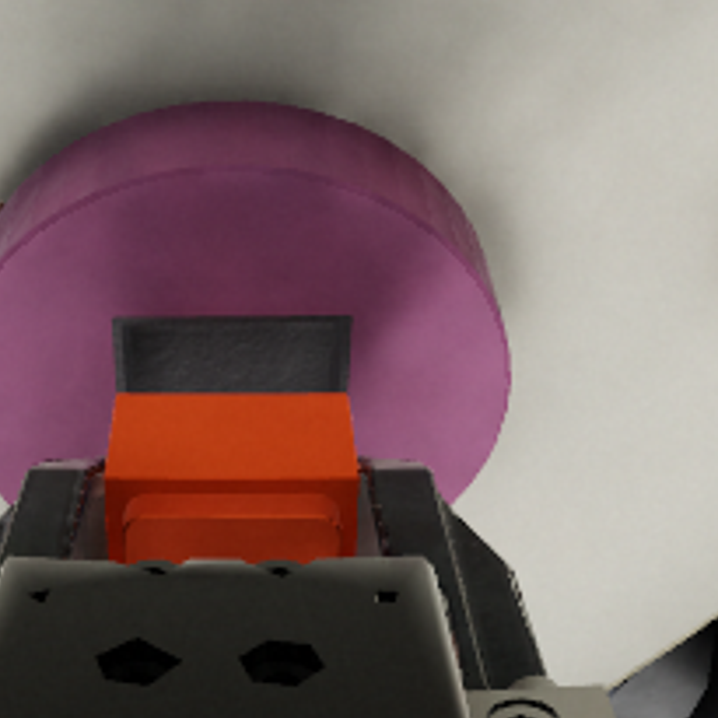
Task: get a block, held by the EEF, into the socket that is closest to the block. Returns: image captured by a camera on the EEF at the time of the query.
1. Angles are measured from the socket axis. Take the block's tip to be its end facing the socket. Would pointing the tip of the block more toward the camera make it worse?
No

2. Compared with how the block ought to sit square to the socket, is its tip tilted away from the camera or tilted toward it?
Away from the camera

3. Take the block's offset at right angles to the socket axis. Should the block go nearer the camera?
No
